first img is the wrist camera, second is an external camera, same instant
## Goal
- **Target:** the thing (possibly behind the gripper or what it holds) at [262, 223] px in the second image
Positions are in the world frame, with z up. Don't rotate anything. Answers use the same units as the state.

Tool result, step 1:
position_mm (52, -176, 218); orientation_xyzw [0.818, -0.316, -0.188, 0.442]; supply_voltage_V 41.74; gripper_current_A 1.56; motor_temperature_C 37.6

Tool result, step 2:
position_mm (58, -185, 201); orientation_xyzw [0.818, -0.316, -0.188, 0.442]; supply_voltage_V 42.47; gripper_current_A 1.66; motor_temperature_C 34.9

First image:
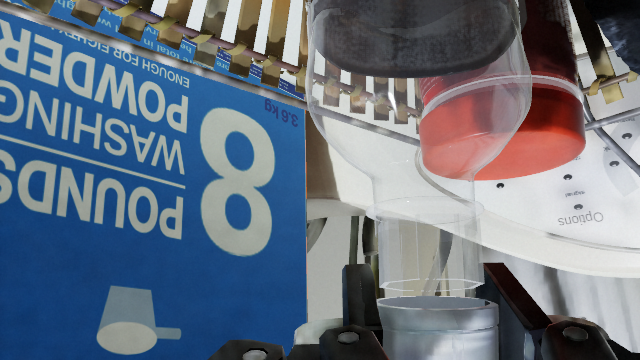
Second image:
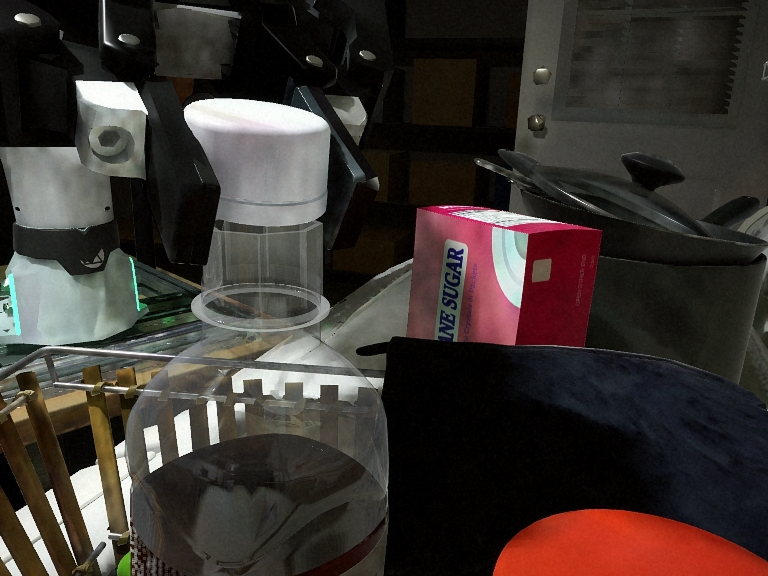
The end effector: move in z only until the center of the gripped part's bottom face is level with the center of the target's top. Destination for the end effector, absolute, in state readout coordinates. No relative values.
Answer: (58, -185, 197)
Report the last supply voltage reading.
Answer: 42.47 V
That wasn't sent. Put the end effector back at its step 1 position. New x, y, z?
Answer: (52, -176, 218)
